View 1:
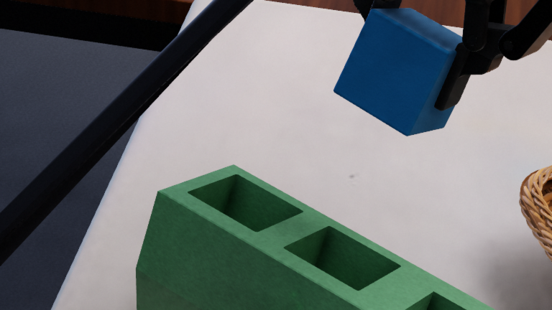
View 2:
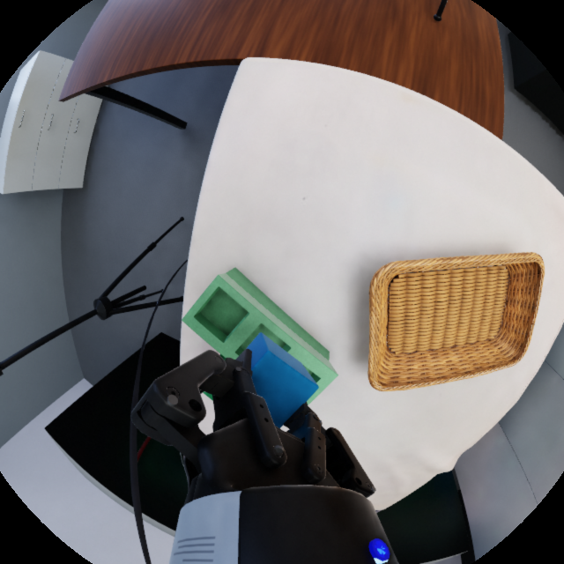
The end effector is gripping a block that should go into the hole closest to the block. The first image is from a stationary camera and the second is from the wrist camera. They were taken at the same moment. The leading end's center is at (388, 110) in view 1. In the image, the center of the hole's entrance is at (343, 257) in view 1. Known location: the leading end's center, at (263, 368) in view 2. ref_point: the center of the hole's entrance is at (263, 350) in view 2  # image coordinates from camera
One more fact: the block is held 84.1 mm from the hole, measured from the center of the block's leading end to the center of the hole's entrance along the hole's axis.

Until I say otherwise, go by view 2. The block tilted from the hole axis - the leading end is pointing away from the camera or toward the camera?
Away
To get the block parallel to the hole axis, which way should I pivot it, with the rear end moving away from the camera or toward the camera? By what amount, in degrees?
Away, 2°
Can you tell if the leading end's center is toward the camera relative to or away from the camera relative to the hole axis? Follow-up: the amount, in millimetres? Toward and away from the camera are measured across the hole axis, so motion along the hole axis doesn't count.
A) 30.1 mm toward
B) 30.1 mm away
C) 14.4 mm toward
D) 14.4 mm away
C
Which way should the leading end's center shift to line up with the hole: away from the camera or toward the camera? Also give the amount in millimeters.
Away, 14.4 mm
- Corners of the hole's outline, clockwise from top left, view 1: (282, 247), (329, 225), (402, 266), (358, 291)
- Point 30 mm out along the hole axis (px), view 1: (359, 209)
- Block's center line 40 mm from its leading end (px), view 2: (270, 390)
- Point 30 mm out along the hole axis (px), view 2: (262, 359)
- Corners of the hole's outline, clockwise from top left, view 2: (261, 322), (291, 347), (264, 375), (234, 352)
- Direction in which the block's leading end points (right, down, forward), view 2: [-0.19, -0.05, 0.98]
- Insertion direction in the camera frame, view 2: [-0.06, -0.07, 1.00]
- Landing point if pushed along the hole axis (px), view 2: (264, 339)
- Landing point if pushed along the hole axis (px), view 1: (341, 244)
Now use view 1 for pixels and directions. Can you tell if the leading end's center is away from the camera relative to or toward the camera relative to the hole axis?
Away
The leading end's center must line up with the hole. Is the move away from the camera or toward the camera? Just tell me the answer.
Toward
